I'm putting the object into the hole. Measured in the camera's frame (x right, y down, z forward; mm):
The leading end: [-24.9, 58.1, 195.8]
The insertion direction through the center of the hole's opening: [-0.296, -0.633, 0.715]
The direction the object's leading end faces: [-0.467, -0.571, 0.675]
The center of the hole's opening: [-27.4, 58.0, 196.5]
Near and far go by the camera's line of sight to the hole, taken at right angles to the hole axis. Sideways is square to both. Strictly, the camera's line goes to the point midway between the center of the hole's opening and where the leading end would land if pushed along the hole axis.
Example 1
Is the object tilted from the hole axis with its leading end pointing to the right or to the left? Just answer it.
left
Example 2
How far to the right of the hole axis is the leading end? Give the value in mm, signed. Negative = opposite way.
2.2
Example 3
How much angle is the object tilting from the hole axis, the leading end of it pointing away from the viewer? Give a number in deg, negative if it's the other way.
1
